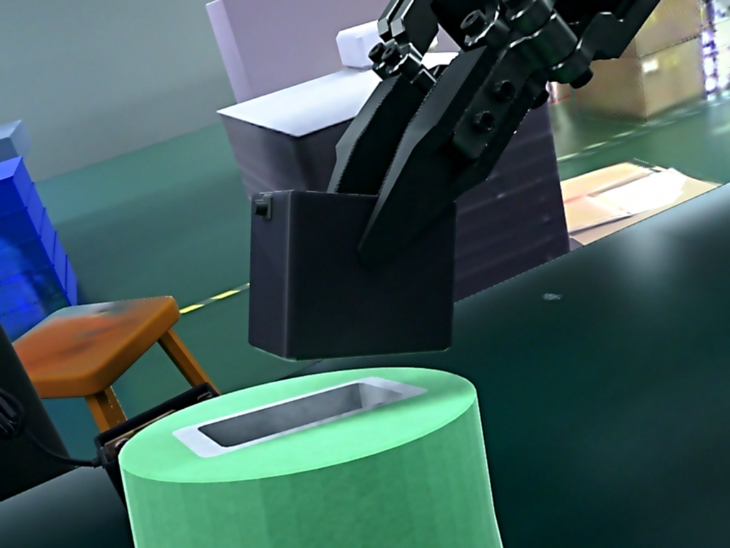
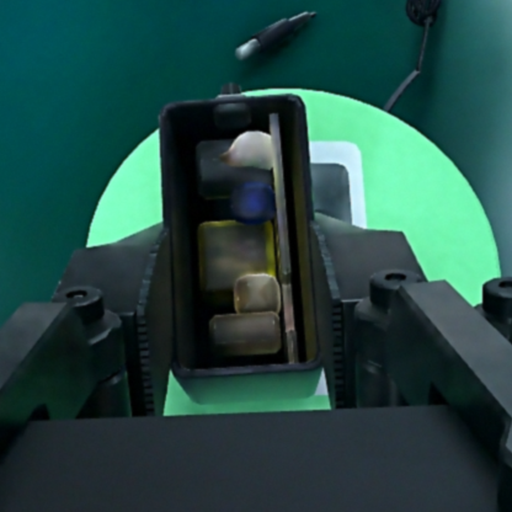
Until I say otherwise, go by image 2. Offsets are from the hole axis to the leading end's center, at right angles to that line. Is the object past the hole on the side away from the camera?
No
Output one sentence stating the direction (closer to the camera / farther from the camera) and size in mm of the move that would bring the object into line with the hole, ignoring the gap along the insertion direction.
Move it 14.3 mm farther from the camera.
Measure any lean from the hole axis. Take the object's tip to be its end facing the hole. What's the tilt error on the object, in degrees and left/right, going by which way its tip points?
2° right
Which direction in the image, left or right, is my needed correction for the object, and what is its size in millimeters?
Right, 9.5 mm
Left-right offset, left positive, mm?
9.5 mm
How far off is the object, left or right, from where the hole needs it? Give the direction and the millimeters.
9.5 mm left
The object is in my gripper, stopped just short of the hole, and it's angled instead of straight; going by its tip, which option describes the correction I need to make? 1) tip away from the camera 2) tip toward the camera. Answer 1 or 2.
2
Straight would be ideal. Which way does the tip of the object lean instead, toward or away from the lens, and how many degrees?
Away from the lens, 11°
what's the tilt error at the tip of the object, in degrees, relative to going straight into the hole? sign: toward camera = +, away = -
-11°
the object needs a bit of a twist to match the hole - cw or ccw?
cw
